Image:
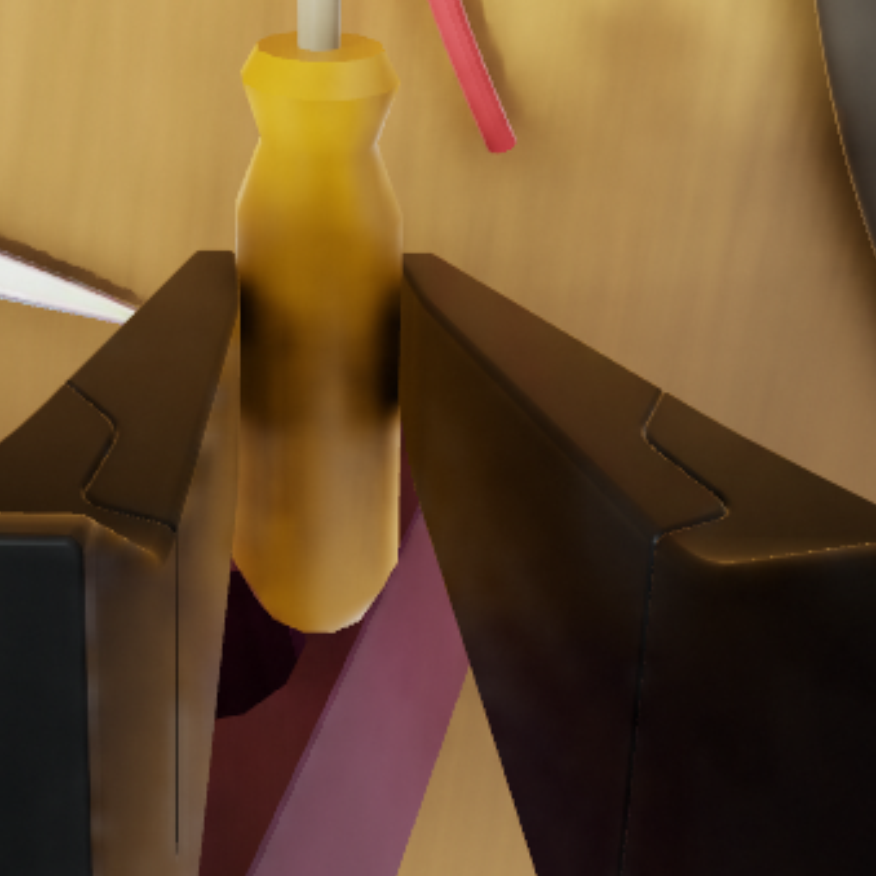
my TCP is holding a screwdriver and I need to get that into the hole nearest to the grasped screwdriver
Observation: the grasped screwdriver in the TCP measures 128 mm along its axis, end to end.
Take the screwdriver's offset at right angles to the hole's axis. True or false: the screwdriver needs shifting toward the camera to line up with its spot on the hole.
False

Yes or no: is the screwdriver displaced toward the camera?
Yes

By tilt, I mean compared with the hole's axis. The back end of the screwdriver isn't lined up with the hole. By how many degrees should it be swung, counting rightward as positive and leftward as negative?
-13°

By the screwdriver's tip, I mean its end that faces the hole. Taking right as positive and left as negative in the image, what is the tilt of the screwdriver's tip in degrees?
-13°

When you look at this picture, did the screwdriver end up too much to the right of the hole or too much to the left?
right

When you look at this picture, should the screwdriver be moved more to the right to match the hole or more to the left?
left
